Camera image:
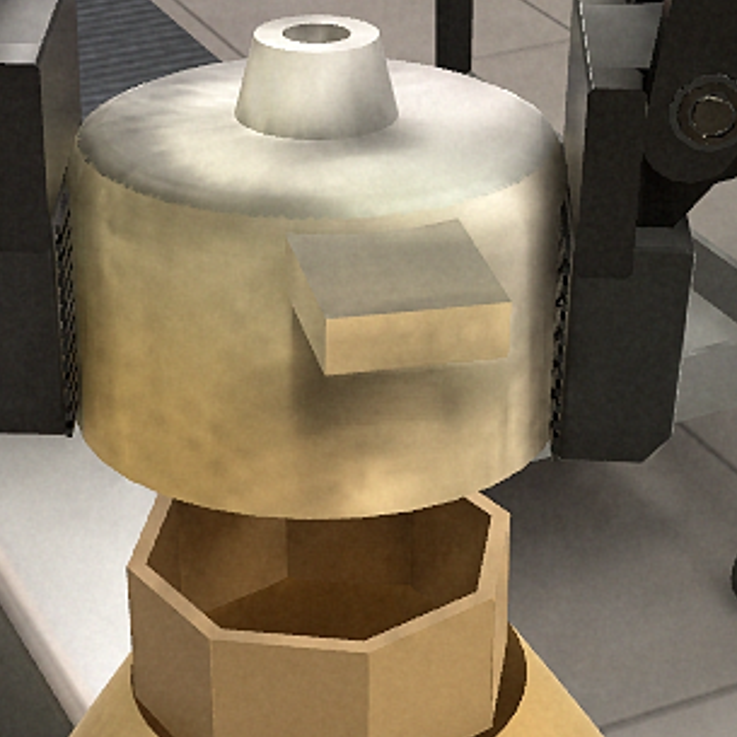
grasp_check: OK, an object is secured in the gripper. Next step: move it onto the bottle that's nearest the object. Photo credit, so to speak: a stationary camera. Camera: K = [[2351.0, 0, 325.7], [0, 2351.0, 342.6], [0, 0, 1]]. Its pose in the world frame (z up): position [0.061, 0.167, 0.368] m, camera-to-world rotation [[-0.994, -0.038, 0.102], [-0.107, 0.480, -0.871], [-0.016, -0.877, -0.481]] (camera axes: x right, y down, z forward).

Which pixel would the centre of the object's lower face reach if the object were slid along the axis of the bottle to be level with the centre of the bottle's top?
[319, 552]
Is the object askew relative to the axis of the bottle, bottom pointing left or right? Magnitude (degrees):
1 degree left
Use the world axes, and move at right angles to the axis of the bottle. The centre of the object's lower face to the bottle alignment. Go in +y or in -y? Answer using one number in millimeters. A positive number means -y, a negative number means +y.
2
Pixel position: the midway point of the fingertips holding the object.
[314, 403]
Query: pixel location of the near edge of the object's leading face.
[319, 531]
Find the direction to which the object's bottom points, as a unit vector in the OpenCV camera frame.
[0.00, 0.91, 0.40]
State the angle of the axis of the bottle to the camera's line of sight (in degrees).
56
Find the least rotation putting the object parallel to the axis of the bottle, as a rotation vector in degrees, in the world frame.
[-5, 0, 0]
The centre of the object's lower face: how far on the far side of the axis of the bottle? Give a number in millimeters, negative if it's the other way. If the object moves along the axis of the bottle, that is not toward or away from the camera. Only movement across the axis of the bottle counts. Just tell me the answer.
-2
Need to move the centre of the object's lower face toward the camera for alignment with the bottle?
no
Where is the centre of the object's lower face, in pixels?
[317, 417]
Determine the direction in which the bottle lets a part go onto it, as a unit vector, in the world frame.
[0.00, 0.00, -1.00]
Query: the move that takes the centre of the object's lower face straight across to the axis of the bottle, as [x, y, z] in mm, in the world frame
[0.1, -1.9, 0.0]
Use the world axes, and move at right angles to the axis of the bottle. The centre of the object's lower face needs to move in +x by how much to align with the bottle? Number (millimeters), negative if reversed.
0
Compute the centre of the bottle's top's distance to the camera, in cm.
19.0 cm
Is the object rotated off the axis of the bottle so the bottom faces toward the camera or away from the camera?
toward
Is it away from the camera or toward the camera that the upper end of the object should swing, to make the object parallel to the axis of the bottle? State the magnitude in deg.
5 degrees toward
